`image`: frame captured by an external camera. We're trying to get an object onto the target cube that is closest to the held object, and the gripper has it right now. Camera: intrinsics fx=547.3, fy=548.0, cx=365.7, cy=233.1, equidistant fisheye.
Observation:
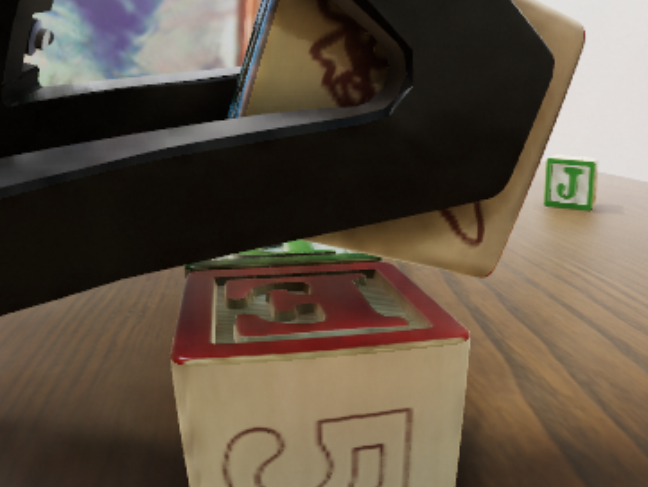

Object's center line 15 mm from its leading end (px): (374, 89)
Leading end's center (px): (335, 206)

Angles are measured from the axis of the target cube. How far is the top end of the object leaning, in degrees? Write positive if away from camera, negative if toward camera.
-8.9°

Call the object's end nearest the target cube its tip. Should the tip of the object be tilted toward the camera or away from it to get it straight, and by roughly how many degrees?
Toward the camera, 8.9°

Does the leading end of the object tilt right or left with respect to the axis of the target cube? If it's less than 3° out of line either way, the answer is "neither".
Left

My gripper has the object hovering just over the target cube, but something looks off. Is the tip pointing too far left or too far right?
Too far left.
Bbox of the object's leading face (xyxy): [209, 146, 488, 286]
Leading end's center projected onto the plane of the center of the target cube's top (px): (335, 284)

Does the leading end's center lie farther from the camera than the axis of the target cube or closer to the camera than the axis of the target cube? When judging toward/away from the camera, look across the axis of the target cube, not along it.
Farther

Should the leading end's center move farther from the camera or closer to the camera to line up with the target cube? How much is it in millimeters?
Closer, 5.1 mm
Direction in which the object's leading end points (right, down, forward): [-0.31, 0.89, 0.32]
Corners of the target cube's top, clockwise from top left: (185, 268), (392, 258), (481, 336), (165, 362)
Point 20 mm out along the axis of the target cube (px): (305, 124)
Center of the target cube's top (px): (306, 298)

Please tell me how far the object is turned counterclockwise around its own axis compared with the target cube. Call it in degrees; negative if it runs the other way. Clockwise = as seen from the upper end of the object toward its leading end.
-0.2

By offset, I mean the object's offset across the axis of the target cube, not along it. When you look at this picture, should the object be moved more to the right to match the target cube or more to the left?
left

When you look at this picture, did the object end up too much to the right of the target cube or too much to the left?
right

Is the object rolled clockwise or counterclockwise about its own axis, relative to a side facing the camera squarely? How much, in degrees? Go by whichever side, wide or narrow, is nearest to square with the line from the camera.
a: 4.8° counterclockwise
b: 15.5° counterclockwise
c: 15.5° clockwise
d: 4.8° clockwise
b
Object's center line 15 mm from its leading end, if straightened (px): (336, 82)
